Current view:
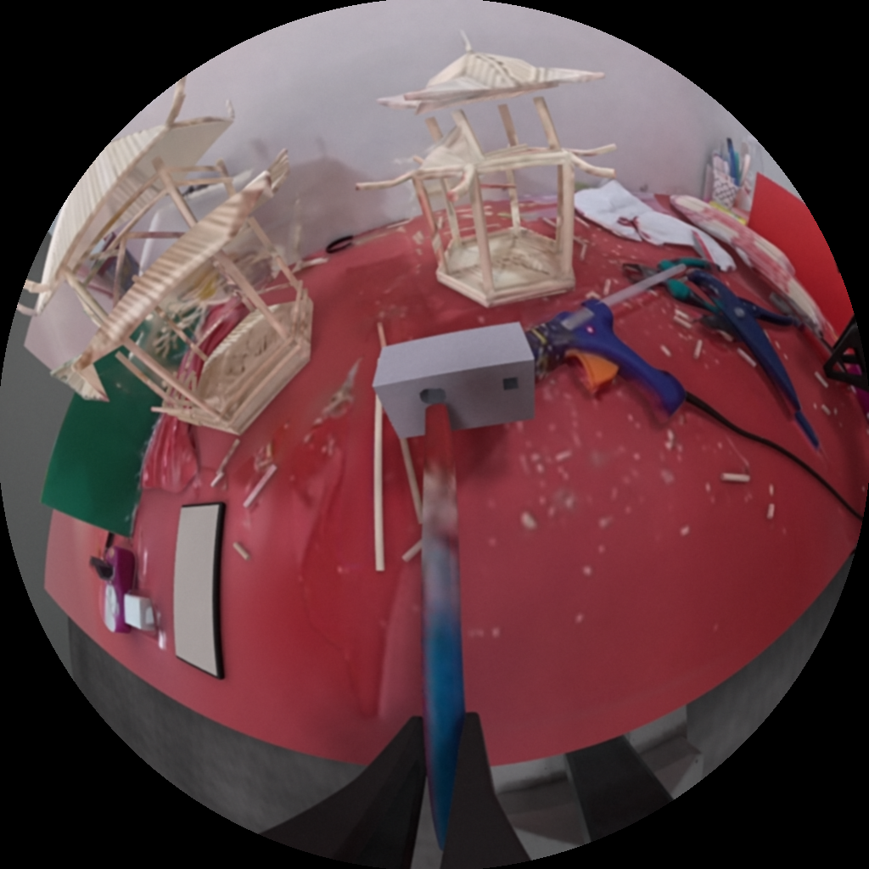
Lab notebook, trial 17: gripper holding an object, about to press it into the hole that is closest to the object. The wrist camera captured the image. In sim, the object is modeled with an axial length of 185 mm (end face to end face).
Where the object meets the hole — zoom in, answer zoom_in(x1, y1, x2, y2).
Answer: zoom_in(380, 360, 510, 490)
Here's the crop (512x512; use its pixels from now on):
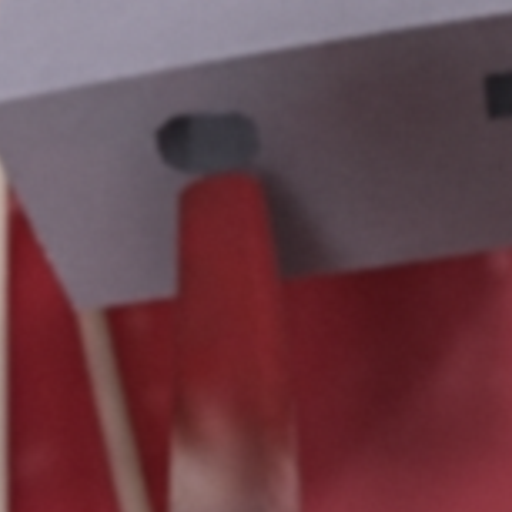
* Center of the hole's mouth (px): (208, 142)
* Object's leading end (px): (222, 197)
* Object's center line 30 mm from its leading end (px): (233, 435)
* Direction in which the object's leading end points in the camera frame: [-0.03, -0.82, 0.57]
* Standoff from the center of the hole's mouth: 4.2 mm
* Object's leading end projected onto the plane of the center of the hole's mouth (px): (222, 171)
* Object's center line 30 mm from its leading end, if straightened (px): (218, 420)
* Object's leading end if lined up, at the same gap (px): (207, 168)

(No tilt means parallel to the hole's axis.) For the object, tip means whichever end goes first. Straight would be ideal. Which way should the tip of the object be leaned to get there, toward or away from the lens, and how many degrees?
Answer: Away from the lens, 5°

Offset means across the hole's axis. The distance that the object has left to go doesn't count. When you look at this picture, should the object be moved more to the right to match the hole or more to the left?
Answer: left

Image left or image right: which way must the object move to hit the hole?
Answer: Image left

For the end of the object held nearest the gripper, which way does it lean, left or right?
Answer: right

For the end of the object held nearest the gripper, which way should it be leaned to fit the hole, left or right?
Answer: left

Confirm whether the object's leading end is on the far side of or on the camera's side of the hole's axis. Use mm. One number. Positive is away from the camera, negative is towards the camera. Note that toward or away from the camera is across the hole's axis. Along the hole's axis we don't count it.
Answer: 4.5

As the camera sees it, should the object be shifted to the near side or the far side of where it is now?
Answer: the near side
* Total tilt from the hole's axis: 6°
